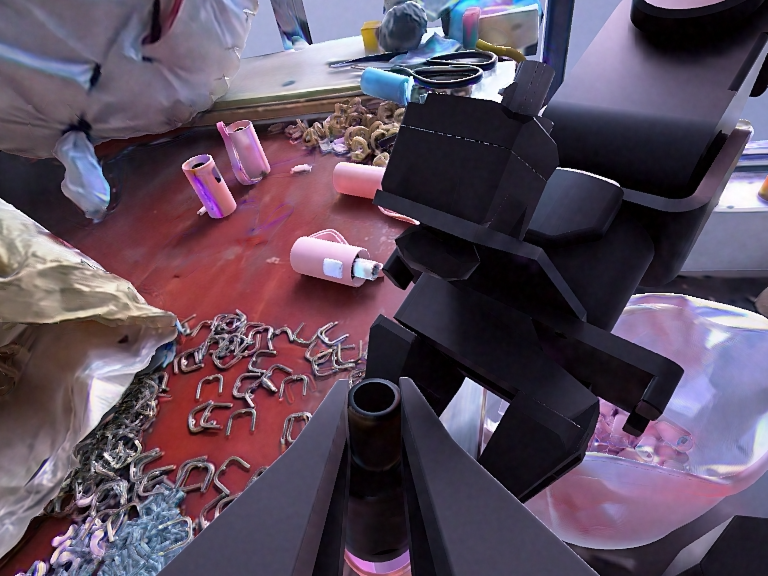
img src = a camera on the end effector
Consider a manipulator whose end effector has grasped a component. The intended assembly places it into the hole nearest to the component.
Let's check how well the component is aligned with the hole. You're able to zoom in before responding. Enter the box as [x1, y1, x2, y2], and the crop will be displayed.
[210, 316, 470, 576]
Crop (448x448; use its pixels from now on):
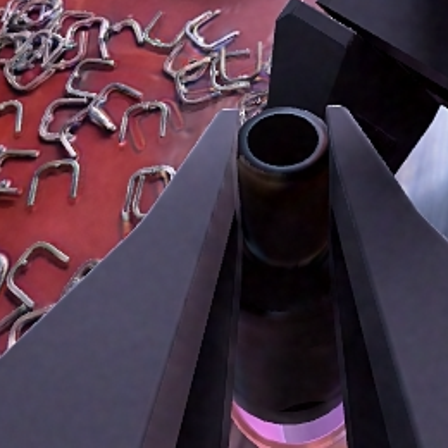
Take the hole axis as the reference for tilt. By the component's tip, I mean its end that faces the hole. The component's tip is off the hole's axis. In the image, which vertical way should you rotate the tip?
Up
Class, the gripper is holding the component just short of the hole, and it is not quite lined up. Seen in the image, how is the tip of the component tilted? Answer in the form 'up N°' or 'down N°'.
down 15°
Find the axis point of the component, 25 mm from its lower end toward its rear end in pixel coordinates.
(286, 259)
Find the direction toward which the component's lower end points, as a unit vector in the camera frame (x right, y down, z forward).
[0.01, 0.86, 0.51]
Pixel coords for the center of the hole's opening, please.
(296, 353)
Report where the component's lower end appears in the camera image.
(289, 345)
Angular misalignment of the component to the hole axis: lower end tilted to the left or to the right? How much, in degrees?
9° left
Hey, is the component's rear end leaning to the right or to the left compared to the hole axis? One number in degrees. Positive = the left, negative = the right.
-9
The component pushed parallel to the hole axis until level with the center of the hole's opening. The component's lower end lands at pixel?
(294, 353)
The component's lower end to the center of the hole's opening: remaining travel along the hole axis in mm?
5 mm
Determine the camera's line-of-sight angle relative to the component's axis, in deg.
30
